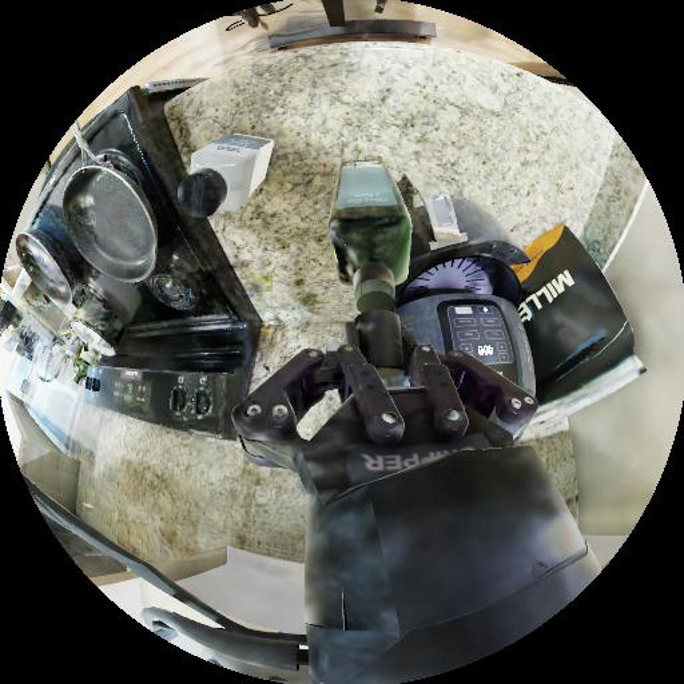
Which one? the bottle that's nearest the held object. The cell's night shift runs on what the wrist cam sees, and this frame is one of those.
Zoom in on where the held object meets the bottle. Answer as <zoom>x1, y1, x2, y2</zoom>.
<zoom>310, 260, 450, 400</zoom>
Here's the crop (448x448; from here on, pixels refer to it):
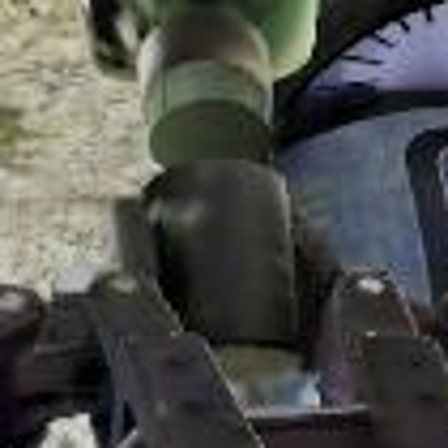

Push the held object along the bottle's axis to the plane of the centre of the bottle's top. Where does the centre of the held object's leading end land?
(211, 147)

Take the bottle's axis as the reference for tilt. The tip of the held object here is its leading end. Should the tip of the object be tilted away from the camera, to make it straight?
Yes

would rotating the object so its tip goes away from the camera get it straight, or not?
yes

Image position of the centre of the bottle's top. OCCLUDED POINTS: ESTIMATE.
(209, 142)

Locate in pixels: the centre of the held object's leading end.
(214, 194)

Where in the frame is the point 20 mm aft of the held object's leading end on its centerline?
(219, 283)

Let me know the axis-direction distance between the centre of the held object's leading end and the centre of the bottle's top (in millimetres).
13.3

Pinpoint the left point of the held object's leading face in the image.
(142, 199)

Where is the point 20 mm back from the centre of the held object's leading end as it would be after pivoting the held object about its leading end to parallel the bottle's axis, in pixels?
(218, 275)

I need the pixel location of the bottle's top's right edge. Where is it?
(271, 139)

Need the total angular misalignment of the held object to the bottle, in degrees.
11
